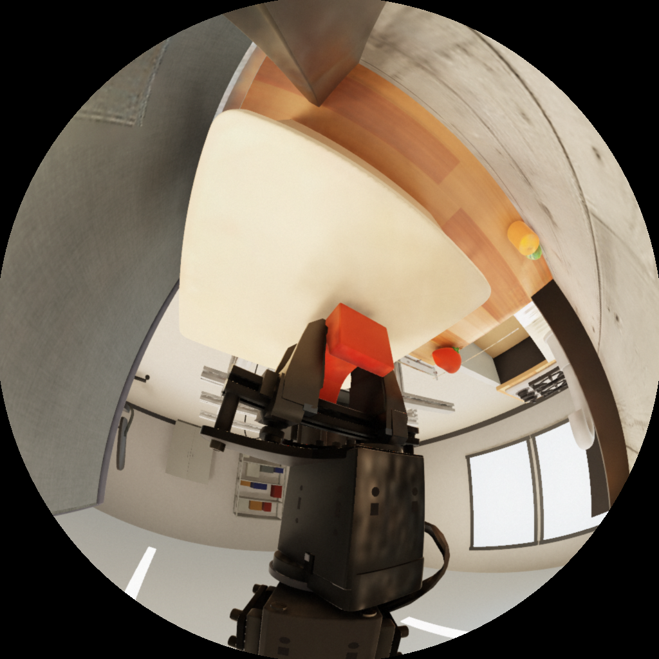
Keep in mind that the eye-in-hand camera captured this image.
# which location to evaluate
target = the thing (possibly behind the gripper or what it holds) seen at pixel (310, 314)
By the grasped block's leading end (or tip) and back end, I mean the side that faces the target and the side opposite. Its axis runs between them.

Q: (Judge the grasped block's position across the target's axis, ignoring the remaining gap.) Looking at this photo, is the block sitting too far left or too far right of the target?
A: It's sitting too far right.
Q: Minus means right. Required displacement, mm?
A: 13.8 mm
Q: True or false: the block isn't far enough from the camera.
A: False
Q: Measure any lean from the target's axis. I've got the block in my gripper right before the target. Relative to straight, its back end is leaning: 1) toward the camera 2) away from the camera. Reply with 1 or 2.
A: 1
